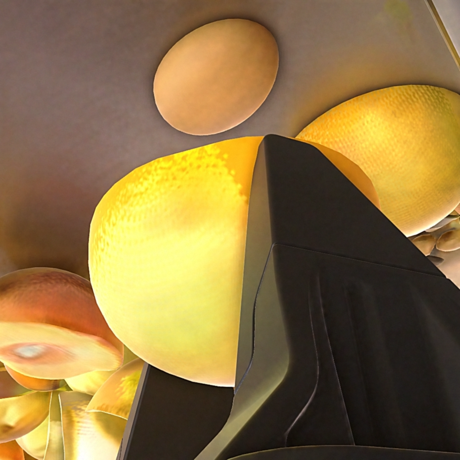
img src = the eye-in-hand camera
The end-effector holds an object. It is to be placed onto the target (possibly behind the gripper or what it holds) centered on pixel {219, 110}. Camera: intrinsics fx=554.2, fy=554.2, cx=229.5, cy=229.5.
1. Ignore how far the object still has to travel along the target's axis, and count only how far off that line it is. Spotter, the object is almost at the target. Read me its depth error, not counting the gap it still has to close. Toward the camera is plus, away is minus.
-4.3 mm
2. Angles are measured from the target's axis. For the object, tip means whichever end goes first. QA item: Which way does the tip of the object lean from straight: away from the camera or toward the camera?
The tip leans 4° away from the camera.
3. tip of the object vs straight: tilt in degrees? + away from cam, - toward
+4°
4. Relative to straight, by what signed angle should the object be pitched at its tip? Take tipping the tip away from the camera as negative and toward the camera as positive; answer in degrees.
+4°
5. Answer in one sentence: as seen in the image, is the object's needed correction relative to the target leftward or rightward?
Its needed correction is leftward.
